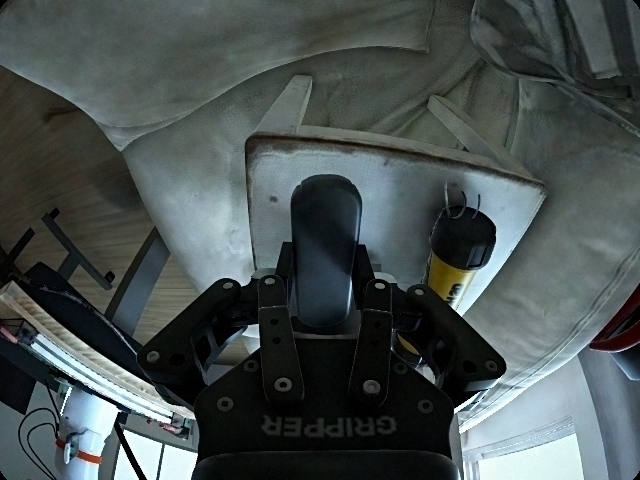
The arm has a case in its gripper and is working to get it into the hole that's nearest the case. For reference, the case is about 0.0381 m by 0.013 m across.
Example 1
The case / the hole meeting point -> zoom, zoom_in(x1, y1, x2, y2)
zoom_in(220, 110, 490, 380)
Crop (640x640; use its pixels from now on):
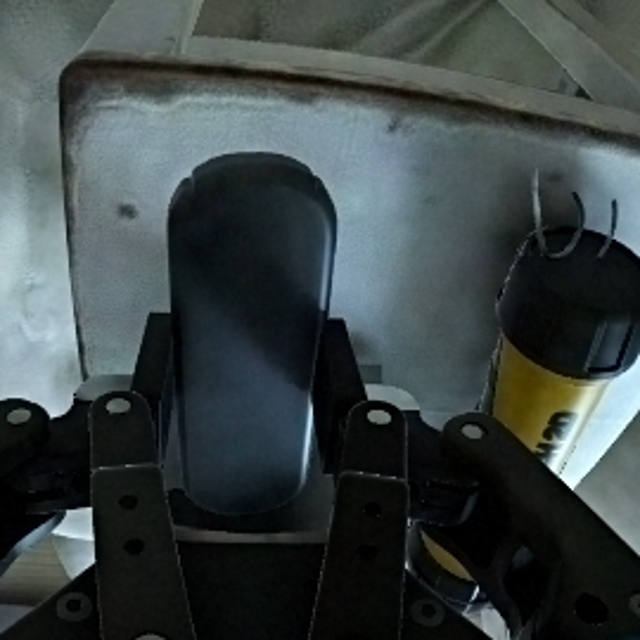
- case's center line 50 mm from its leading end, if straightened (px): (229, 404)
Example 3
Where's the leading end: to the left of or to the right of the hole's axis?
right
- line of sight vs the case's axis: 39°
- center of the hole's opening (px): (219, 510)
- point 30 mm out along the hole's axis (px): (208, 458)
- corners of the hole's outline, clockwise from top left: (164, 487), (281, 496), (277, 533), (156, 523)
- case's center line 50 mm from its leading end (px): (247, 384)
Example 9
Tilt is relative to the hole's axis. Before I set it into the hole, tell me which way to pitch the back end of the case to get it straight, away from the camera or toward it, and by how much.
Toward the camera by 7°
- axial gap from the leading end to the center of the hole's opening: 4.1 mm
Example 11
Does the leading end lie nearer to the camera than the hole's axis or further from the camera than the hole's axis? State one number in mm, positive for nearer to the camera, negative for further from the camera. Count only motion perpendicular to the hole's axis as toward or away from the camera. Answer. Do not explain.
1.3
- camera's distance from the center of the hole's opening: 21.1 cm
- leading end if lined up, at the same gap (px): (217, 503)
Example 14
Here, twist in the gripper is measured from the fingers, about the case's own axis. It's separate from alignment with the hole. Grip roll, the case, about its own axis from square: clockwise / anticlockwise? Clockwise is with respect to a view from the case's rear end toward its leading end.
anticlockwise
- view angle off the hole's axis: 30°
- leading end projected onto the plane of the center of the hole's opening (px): (244, 509)
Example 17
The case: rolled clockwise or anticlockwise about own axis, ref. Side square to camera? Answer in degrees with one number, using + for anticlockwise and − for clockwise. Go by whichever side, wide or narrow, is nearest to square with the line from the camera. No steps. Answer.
8
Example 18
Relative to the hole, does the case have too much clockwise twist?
No.
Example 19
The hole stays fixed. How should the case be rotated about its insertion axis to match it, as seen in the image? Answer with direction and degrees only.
clockwise 14 degrees
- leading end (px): (243, 503)
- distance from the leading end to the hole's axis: 8.2 mm
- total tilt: 10°
